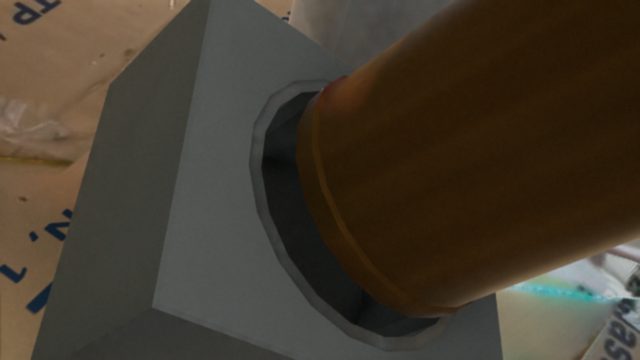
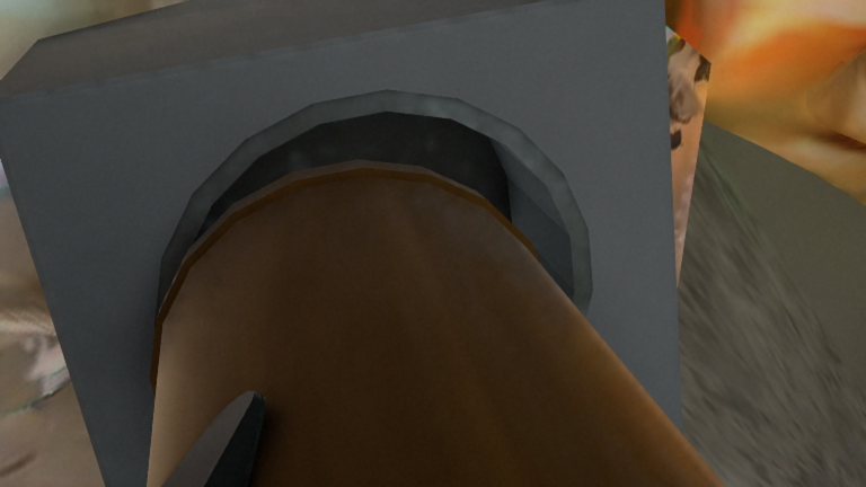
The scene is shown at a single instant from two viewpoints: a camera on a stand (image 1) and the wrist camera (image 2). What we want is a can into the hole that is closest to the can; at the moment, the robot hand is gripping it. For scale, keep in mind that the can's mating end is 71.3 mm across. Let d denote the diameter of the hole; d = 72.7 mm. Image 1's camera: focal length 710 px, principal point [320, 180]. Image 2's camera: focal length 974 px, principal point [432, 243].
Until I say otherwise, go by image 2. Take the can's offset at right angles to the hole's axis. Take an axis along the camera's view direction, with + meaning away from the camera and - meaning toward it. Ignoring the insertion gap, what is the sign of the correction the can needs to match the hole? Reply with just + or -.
-
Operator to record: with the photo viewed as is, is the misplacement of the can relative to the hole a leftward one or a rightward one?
Leftward
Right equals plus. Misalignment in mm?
-7 mm
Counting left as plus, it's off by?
7 mm
